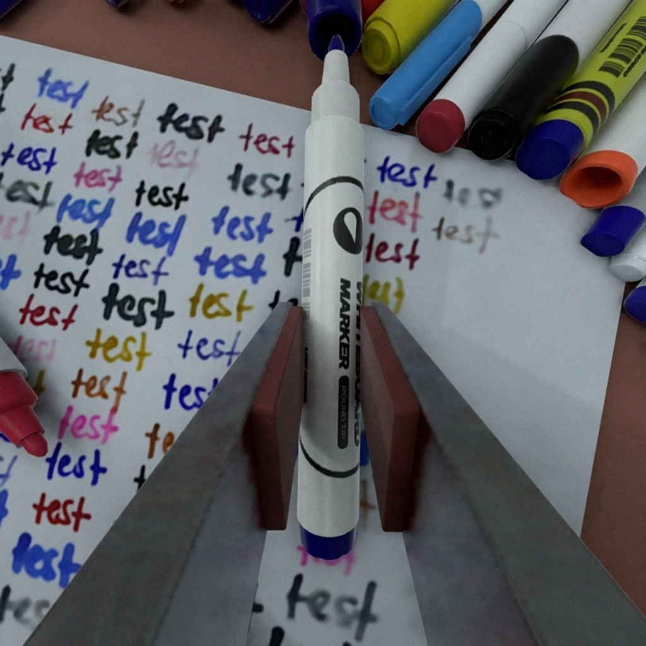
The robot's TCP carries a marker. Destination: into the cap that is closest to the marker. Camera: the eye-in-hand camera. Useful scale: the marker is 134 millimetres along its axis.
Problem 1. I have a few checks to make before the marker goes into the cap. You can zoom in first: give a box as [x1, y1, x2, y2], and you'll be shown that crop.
[230, 0, 430, 200]
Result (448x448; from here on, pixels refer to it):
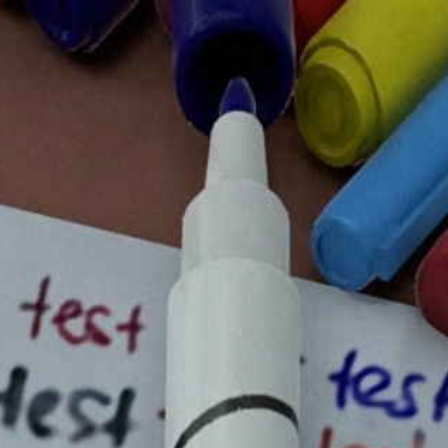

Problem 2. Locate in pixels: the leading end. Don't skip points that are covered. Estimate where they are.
x=238, y=79

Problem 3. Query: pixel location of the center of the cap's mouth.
x=234, y=86

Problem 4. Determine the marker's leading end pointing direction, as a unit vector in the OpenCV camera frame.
[0.02, -1.00, 0.00]

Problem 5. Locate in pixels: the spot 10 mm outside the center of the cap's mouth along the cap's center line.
x=237, y=158

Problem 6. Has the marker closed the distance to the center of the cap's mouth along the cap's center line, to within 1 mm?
no

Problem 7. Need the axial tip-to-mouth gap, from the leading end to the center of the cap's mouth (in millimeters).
9.3

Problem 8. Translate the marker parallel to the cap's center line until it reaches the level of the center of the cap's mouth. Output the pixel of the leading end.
x=235, y=3

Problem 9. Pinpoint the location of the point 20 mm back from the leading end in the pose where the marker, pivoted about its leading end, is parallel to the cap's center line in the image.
x=245, y=243

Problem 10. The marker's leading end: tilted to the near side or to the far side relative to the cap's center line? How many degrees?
1 degree to the near side

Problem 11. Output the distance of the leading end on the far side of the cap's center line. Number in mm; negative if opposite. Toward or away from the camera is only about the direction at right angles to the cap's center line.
-9.5

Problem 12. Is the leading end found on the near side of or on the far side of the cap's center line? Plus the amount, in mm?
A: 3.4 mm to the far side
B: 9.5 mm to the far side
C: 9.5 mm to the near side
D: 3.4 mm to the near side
C

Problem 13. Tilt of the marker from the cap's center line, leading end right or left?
right

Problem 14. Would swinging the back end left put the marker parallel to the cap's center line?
no
